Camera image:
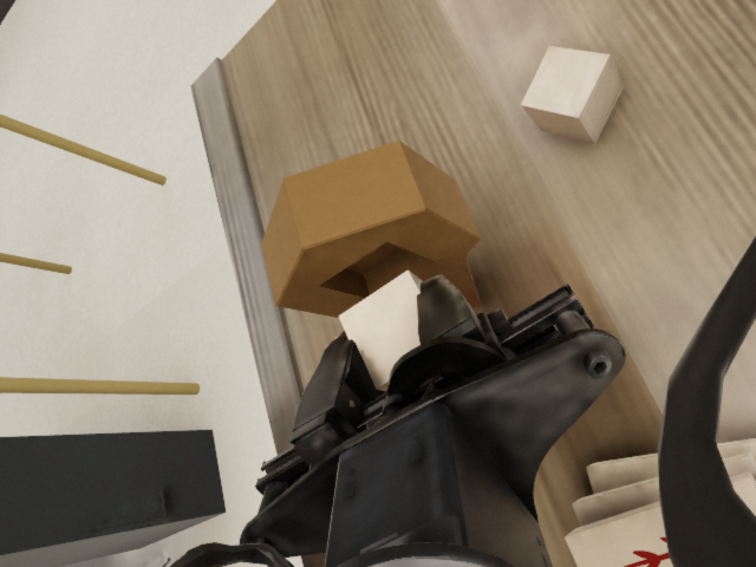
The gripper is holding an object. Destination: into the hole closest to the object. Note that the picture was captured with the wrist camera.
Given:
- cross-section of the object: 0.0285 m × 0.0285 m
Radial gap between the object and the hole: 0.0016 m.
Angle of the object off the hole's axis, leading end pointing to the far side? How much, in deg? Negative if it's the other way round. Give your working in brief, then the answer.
Leading end at (390, 303)
10 mm back along its center line: (402, 327)
If it were straight, that would be at (398, 329)
The difference has a component of 0.6 px to the near side
At about 0.92 px/mm, that's 0.6 / 0.92 = 0.7 mm
Its back end leans asin(0.7 / 10) = 4° that way, so its leading end points to the far side
=> 4

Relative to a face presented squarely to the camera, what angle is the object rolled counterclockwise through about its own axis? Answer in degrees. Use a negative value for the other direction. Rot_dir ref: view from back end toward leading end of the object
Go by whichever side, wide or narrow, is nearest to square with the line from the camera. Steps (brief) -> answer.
Across its leading end, its midline runs from (357, 324) to (423, 281)
Square to the camera, that would run from (353, 321) to (426, 285)
So it's rolled about 15° counterclockwise
=> 15

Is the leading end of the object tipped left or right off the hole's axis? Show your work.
Leading end at (390, 303)
10 mm back along its center line: (402, 327)
If it were straight, that would be at (398, 329)
The difference has a component of 3.9 px right
At about 2.93 px/mm, that's 3.9 / 2.93 = 1.3 mm
Its back end leans asin(1.3 / 10) = 7° that way, so its leading end points left
=> left

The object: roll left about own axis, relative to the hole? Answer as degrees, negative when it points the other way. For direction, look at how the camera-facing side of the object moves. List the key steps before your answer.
Across its leading end, its midline runs from (357, 324) to (423, 281)
Matched to the hole, that would run from (361, 325) to (420, 279)
So it's rolled about 11° right
=> -11

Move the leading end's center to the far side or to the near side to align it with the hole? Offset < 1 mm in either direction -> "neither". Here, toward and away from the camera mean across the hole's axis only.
far side

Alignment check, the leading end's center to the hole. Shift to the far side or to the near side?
far side

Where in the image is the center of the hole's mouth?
(378, 273)

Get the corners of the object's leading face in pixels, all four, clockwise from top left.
(337, 315), (407, 269), (437, 292), (375, 332)

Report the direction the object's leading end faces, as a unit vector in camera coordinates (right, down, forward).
[-0.40, -0.80, 0.45]

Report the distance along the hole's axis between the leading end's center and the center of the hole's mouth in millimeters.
13.6 mm

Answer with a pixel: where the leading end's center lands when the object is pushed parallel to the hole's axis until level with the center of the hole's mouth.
(379, 270)
